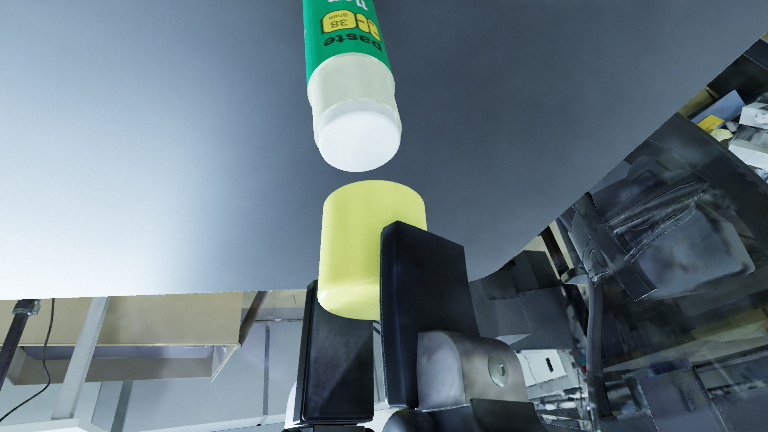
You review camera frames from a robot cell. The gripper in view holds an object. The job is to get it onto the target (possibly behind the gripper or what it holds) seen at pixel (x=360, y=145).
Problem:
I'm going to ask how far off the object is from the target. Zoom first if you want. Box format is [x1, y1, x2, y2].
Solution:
[240, 30, 550, 340]
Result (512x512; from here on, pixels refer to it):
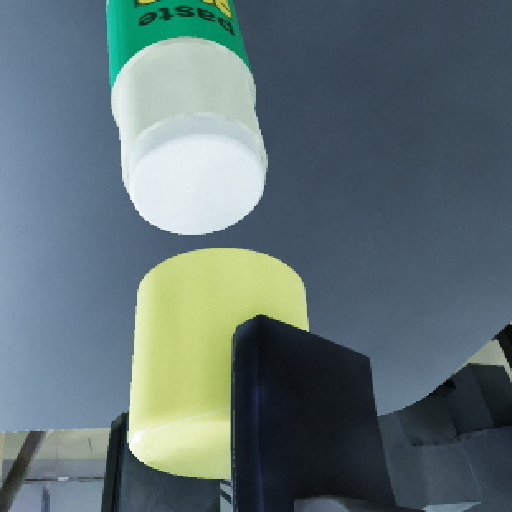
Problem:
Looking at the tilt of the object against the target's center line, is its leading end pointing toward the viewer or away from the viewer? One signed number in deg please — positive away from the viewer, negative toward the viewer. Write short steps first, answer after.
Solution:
Leading end at [221, 299]
20 mm back along its center line: [223, 398]
If it were straight, that would be at [237, 396]
The difference has a component of 0.6 px away from the viewer
At about 2.55 px/mm, that's 0.6 / 2.55 = 0.2 mm
Its tail end leans asin(0.2 / 20) = 1° that way, so its leading end points toward the viewer
Final answer: -1
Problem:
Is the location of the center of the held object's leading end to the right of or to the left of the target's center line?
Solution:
Right
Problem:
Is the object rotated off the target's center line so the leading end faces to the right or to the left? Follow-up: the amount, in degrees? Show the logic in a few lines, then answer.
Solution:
Leading end at [221, 299]
20 mm back along its center line: [223, 398]
If it were straight, that would be at [237, 396]
The difference has a component of 14.6 px to the left
At about 5.99 px/mm, that's 14.6 / 5.99 = 2.4 mm
Its tail end leans asin(2.4 / 20) = 7° that way, so its leading end points to the right
Final answer: 7° right
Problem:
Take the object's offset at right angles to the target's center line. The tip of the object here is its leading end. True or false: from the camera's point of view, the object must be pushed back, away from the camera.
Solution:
False
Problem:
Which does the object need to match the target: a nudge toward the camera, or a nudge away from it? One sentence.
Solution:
It needs a nudge toward the camera.
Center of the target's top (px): [198, 191]
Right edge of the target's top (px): [266, 180]
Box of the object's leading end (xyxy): [138, 247, 304, 340]
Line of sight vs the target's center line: 45°
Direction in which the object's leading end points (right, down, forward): [-0.03, -0.84, 0.54]
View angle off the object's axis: 56°
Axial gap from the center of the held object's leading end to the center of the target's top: 15.7 mm
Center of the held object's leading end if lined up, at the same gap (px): [209, 257]
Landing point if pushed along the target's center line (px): [211, 235]
